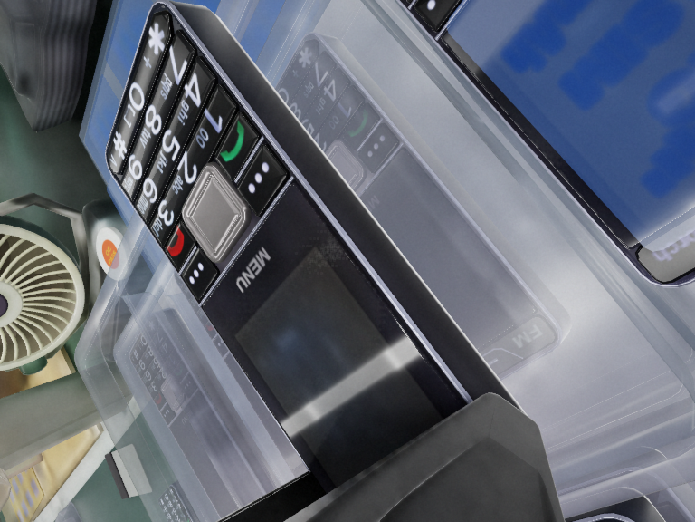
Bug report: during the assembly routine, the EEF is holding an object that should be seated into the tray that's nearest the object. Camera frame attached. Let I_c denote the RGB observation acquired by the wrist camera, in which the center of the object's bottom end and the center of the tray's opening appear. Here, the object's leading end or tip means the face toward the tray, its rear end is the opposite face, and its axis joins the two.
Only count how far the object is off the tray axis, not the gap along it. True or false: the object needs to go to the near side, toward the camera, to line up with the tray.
True
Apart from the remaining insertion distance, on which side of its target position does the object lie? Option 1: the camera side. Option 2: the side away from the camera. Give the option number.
2
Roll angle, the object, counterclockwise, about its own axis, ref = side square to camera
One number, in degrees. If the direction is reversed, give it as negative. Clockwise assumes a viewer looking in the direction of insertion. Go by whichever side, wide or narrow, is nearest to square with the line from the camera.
17
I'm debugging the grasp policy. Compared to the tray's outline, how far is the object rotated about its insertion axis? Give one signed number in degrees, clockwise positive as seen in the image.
2°
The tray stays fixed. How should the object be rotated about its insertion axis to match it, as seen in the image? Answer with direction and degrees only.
counterclockwise 2 degrees
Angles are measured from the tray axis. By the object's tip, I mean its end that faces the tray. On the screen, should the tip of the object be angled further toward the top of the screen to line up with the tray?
No
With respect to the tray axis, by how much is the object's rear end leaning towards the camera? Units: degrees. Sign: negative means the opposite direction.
1
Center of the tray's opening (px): [360, 245]
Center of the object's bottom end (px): [306, 265]
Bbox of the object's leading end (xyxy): [151, 4, 553, 500]
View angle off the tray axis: 39 degrees
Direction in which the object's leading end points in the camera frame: [0.59, -0.28, 0.76]
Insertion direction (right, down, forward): [0.62, -0.21, 0.75]
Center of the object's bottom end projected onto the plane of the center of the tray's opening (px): [352, 251]
